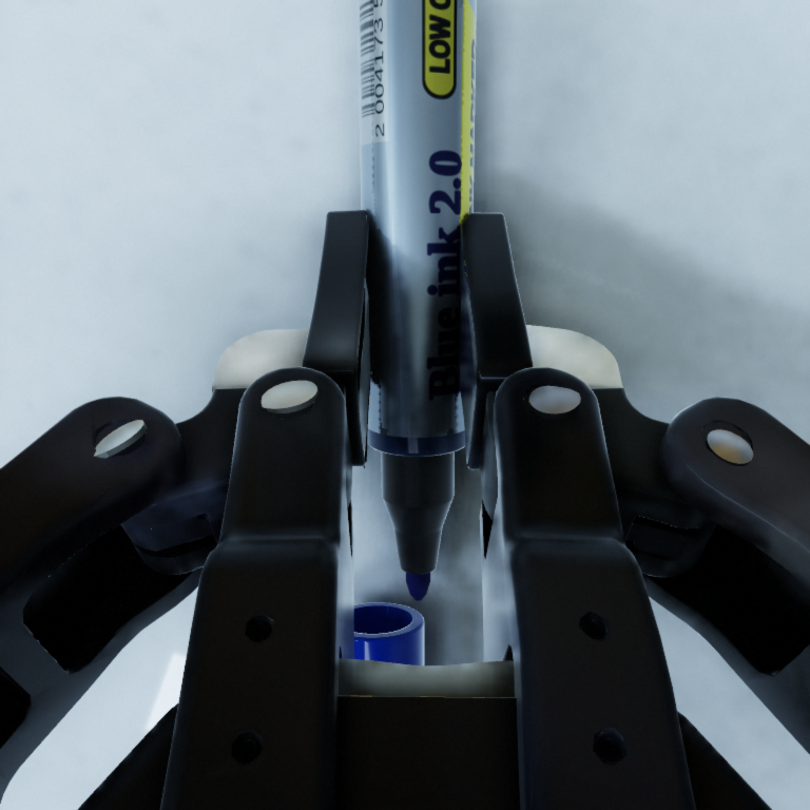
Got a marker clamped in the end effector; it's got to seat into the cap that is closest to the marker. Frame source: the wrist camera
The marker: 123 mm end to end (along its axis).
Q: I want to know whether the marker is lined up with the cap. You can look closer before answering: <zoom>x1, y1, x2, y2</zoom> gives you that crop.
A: <zoom>270, 420, 550, 700</zoom>
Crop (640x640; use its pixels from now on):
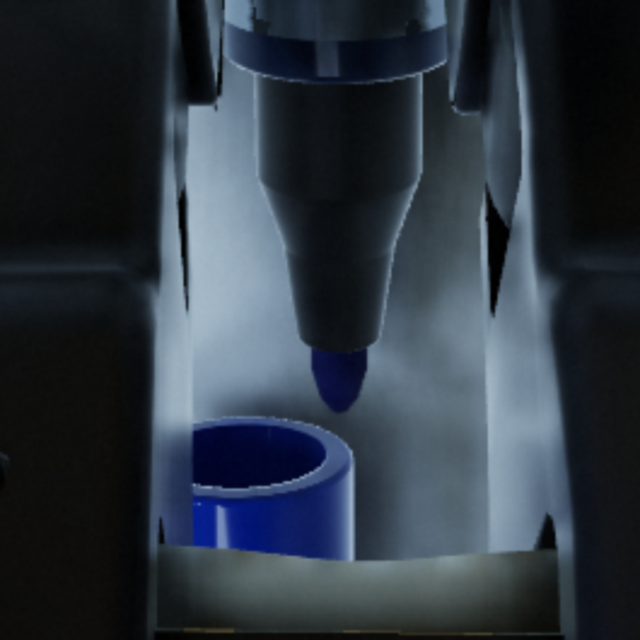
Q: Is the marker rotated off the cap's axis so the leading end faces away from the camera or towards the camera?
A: Away
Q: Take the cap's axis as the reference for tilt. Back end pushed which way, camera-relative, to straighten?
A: Away from the camera.
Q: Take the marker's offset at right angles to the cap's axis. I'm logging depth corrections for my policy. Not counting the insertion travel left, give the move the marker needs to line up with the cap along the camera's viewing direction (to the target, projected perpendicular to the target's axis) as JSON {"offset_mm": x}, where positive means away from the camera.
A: {"offset_mm": -3}
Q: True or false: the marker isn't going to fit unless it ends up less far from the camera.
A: True
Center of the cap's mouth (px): (241, 454)
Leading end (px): (339, 411)
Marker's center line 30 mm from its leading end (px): (338, 60)
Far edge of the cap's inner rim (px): (243, 424)
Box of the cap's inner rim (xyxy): [155, 424, 326, 488]
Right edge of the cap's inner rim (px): (327, 453)
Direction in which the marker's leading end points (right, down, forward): [0.01, 0.97, 0.23]
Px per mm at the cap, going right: 12.5
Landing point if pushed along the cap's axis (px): (339, 439)
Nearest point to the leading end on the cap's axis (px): (241, 426)
